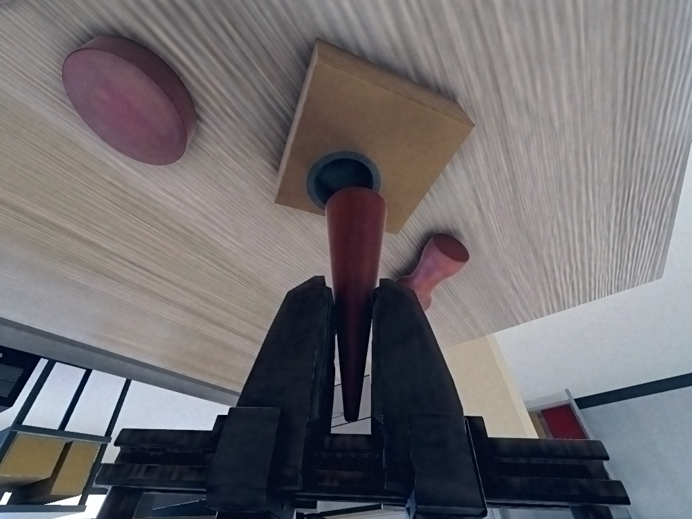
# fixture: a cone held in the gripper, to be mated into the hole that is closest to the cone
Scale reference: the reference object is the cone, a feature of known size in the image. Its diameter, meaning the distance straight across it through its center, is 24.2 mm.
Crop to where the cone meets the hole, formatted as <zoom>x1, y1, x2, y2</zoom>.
<zoom>190, 40, 570, 420</zoom>
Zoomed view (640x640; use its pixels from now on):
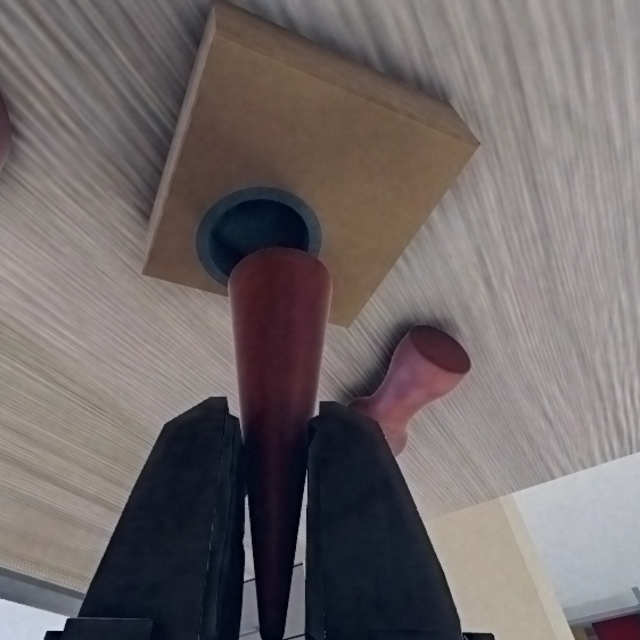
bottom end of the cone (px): [280, 287]
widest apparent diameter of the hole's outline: 101 px
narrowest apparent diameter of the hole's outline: 84 px
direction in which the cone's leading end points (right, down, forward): [0.03, -0.79, 0.61]
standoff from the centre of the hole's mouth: 16 mm
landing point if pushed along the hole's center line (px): [273, 246]
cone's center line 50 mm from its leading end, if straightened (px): [308, 476]

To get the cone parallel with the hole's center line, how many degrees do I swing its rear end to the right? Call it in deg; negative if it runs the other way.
6

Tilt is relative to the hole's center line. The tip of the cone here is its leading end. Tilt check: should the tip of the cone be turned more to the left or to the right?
left

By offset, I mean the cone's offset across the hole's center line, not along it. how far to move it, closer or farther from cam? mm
closer, 1 mm

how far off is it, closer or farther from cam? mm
farther, 1 mm

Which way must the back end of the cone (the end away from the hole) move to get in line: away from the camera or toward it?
Toward it

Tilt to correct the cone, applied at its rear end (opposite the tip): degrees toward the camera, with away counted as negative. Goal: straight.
3°

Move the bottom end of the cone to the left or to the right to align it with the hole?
left
